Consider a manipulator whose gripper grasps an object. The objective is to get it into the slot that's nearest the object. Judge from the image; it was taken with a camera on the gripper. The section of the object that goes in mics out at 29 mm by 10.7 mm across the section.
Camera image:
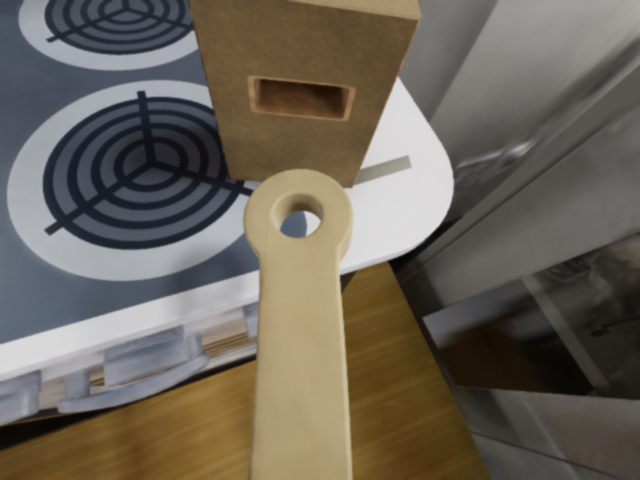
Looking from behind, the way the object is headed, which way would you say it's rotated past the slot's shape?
Counterclockwise.
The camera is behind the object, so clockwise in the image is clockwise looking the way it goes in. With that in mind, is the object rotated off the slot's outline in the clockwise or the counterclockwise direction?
It's rotated off in the counterclockwise direction.
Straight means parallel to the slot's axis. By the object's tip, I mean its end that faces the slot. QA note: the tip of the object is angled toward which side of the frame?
Left
